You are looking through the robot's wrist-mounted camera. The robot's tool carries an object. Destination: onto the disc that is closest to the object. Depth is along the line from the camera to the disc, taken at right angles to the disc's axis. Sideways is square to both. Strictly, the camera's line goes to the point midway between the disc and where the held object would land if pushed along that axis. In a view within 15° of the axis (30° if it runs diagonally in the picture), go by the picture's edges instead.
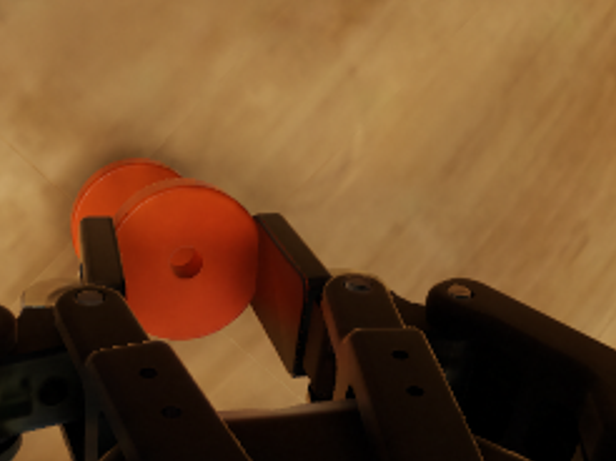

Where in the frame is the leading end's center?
(178, 253)

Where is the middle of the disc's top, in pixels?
(139, 230)

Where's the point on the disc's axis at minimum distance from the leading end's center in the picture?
(152, 258)

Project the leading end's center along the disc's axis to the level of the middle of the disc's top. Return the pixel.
(162, 225)

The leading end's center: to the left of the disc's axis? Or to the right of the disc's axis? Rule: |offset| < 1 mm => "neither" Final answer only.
right

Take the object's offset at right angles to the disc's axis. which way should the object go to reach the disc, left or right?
left
